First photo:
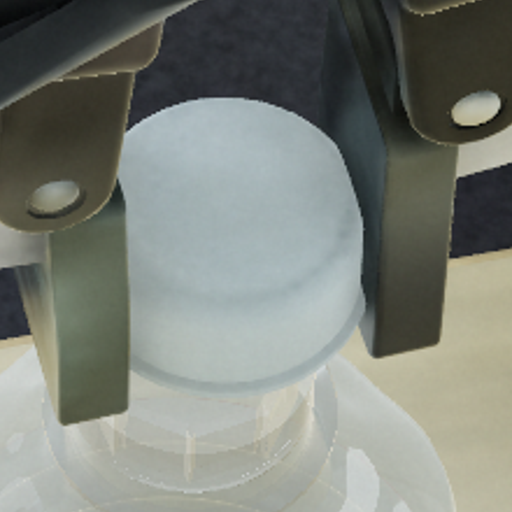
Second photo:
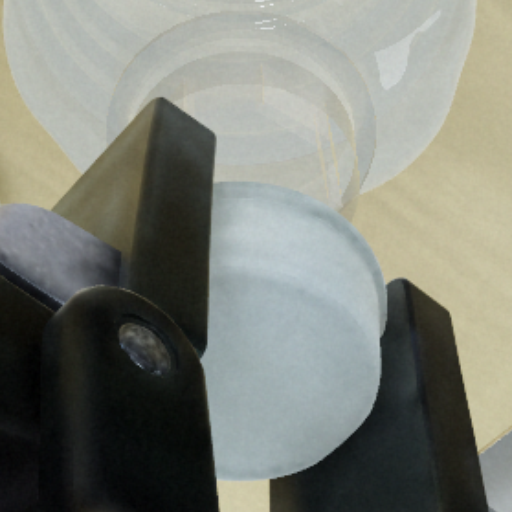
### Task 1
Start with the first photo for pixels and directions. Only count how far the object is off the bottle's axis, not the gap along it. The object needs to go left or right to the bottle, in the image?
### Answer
Left
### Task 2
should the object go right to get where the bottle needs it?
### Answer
no
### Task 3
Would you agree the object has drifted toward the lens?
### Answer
Yes
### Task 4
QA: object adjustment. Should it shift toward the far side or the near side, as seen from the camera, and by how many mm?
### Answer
Far side, 1.9 mm
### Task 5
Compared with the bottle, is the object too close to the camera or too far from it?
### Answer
Too close
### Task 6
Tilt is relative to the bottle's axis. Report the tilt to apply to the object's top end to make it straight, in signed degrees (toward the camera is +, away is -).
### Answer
-2°
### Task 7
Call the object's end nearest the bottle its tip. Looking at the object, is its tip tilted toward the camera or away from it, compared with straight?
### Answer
away
